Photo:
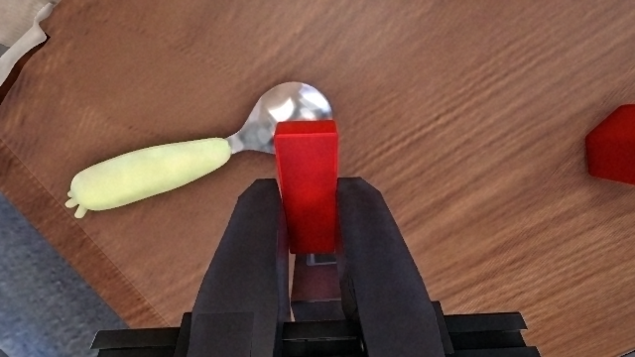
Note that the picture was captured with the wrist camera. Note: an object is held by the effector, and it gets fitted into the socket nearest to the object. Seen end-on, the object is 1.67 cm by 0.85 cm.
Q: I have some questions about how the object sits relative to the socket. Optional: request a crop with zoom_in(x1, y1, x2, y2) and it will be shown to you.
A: zoom_in(200, 60, 440, 300)
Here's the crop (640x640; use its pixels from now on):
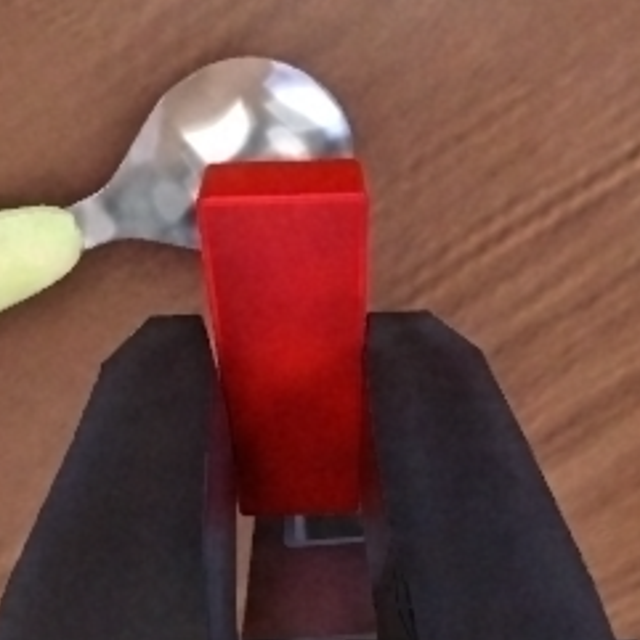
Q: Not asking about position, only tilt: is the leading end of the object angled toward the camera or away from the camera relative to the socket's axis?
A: away
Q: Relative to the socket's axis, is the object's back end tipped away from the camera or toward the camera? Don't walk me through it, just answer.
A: toward
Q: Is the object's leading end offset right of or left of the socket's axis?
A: left
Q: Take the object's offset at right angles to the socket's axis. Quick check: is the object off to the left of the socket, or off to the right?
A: It's off to the left.
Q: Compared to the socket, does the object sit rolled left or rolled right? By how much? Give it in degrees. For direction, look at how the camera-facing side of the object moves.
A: 1° right
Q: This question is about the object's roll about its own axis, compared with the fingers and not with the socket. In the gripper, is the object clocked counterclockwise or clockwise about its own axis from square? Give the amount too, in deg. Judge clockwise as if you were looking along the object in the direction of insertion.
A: 1° clockwise
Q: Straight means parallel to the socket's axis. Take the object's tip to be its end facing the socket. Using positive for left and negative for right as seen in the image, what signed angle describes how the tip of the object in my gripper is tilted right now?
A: 5°
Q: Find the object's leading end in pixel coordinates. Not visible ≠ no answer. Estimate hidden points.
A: [299, 492]
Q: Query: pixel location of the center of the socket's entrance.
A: [361, 506]
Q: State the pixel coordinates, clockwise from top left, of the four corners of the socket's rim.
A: [296, 484], [422, 474], [433, 531], [294, 541]
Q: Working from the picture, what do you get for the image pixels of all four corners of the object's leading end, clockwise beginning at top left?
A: [242, 470], [356, 467], [360, 515], [238, 519]
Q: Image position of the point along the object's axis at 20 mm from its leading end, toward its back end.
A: [294, 389]
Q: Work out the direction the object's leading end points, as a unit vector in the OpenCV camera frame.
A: [0.02, 0.80, 0.60]
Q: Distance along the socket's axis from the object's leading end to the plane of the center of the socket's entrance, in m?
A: 0.004 m
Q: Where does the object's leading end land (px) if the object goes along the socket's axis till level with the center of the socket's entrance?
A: [302, 511]
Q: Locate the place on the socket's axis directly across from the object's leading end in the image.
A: [359, 488]
